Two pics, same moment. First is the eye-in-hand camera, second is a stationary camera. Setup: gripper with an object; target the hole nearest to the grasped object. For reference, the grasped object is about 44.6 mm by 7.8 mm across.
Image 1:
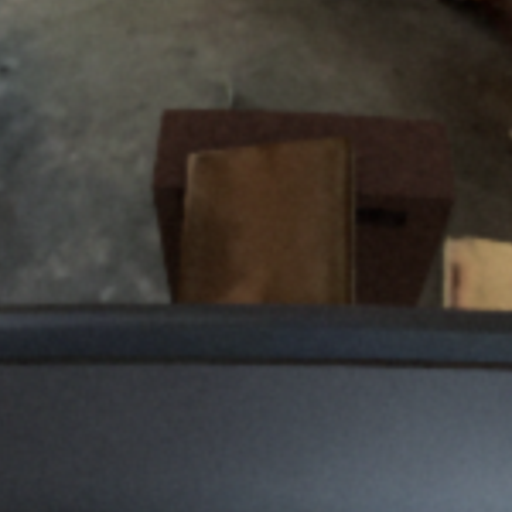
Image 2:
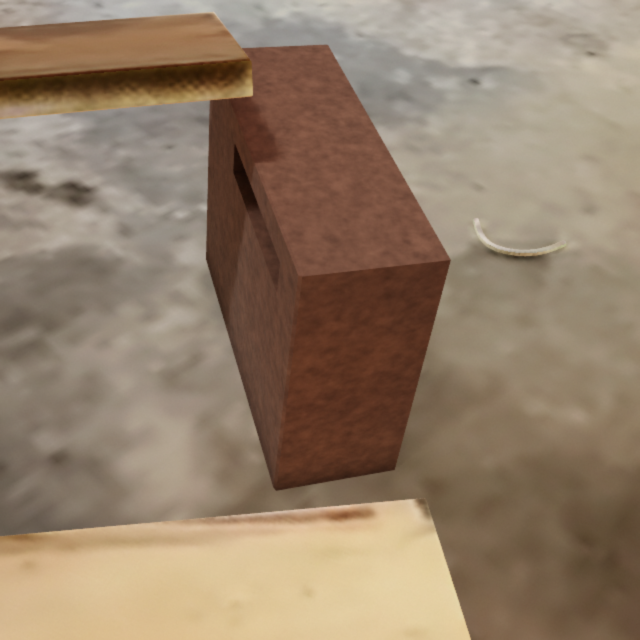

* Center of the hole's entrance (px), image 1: (333, 215)
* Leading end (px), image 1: (270, 151)
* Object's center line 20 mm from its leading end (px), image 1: (268, 209)
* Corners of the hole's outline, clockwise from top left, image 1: (259, 203), (408, 211), (403, 228), (258, 221)
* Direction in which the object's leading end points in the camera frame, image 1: [0.01, -0.95, 0.31]
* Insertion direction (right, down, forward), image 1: [0.01, -0.94, 0.35]
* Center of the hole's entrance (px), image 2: (254, 213)
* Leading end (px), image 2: (234, 50)
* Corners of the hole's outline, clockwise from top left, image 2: (234, 142), (280, 262), (277, 293), (233, 172)
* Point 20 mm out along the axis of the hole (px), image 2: (168, 221)
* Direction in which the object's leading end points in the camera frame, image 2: [0.96, -0.15, 0.24]
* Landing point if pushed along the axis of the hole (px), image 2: (241, 50)
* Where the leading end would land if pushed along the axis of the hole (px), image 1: (270, 146)
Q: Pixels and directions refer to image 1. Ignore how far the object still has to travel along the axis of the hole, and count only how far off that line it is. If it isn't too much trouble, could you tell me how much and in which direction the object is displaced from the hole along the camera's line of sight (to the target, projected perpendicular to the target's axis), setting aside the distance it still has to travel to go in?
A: 31.8 mm toward the camera
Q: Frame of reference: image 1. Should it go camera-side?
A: No.
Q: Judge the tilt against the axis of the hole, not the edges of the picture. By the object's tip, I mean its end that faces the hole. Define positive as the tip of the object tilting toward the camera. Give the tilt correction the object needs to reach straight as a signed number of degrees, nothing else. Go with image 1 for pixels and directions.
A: -2.3
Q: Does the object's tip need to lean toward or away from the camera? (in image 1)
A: It needs to lean away from the camera.
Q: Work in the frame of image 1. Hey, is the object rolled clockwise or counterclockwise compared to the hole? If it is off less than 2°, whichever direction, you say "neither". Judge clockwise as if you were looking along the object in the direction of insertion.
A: Counterclockwise
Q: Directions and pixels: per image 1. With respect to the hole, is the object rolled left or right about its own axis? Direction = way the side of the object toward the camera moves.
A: Left
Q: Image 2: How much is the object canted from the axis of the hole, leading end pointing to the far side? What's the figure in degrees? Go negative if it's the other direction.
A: -1.2
